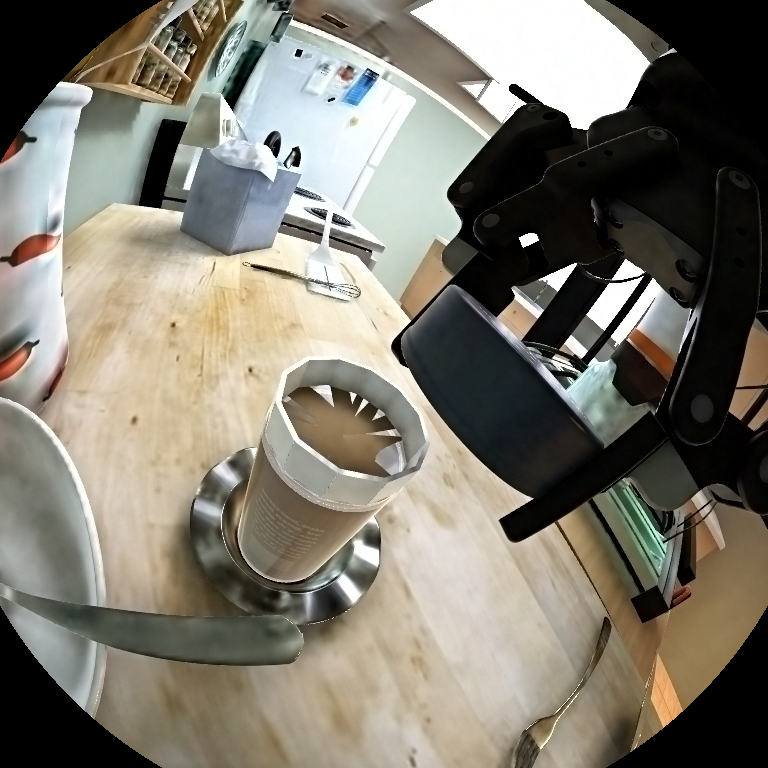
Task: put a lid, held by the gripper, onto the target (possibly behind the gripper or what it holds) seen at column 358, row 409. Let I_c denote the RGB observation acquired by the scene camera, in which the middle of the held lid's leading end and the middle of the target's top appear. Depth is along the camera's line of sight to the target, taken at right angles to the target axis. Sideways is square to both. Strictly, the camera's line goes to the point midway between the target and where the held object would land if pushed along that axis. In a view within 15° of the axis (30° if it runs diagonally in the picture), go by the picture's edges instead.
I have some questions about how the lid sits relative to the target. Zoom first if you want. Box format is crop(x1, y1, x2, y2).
crop(200, 250, 650, 700)
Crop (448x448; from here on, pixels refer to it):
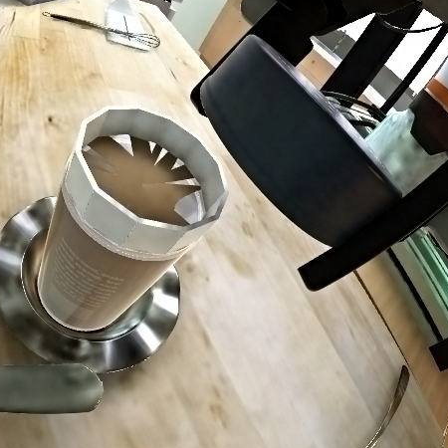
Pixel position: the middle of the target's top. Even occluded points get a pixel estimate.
(157, 158)
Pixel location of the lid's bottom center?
(284, 156)
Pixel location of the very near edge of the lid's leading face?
(278, 210)
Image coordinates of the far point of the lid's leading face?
(286, 129)
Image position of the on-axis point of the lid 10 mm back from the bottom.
(314, 127)
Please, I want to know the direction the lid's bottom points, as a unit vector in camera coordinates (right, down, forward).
[-0.60, 0.68, 0.42]
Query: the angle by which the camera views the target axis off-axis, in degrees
51
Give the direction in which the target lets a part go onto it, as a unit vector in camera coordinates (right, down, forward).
[-0.46, 0.72, 0.53]
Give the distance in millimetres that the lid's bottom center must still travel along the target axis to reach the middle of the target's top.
22.0 mm
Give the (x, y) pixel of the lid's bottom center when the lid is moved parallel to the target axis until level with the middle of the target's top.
(234, 210)
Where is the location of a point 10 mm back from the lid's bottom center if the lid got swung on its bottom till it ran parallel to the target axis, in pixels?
(310, 126)
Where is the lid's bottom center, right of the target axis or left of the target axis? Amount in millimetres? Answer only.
25.3 mm right
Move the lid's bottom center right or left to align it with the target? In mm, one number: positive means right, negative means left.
-25.3
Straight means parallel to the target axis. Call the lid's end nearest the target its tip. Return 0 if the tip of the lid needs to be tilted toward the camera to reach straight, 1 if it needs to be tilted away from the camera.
1
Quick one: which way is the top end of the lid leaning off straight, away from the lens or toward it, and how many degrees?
Away from the lens, 8°
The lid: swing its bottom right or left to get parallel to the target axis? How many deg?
7° right
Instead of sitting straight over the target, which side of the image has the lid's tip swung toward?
Left
